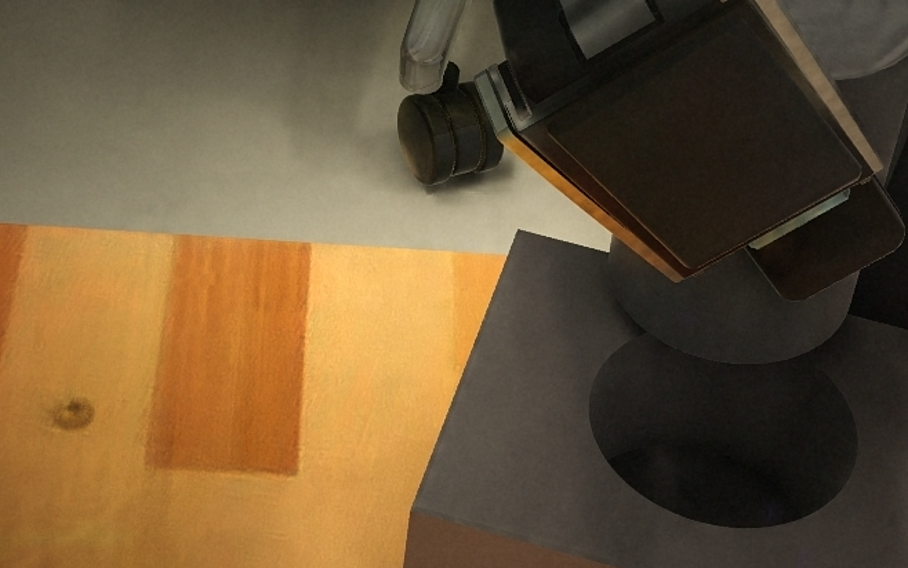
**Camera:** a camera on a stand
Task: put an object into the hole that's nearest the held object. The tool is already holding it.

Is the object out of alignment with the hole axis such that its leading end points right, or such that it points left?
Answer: right

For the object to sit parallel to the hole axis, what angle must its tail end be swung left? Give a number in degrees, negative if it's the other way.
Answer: -2
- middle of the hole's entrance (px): (723, 421)
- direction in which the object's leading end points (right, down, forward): [-0.07, 0.69, 0.72]
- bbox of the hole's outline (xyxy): [588, 323, 857, 527]
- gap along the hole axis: 3 mm
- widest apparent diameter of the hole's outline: 274 px
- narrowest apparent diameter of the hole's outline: 197 px
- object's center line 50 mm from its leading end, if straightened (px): (790, 49)
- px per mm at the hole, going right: 6.1
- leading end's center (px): (729, 275)

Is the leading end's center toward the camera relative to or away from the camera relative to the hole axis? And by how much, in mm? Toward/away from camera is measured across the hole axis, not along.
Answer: away, 31 mm

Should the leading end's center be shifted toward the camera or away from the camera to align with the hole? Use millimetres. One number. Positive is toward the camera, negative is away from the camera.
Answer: 31
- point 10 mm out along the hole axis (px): (735, 380)
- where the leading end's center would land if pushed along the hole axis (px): (725, 289)
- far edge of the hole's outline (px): (747, 329)
